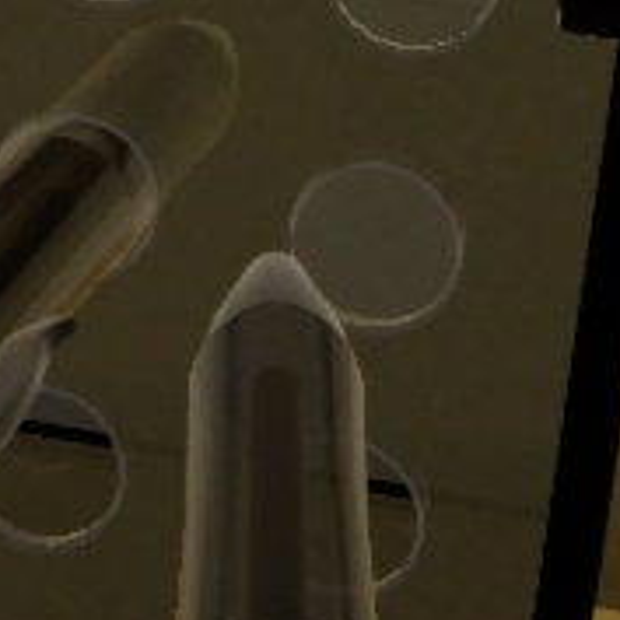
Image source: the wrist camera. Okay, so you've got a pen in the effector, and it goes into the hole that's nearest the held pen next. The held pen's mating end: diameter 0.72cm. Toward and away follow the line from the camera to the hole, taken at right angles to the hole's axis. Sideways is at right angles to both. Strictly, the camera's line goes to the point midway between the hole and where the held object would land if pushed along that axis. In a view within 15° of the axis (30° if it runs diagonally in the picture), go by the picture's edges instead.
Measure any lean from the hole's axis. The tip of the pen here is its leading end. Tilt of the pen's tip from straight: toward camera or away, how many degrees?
Toward, 5°
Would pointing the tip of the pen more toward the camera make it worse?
Yes
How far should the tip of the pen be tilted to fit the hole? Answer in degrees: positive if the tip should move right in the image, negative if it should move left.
+10°
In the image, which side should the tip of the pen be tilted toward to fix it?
Right
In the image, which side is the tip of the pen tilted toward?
Left
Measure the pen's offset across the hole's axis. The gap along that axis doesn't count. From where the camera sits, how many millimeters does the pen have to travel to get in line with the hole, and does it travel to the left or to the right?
5.3 mm, to the right
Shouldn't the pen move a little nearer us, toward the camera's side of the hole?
Yes
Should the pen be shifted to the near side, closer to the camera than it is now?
Yes
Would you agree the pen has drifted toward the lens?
No
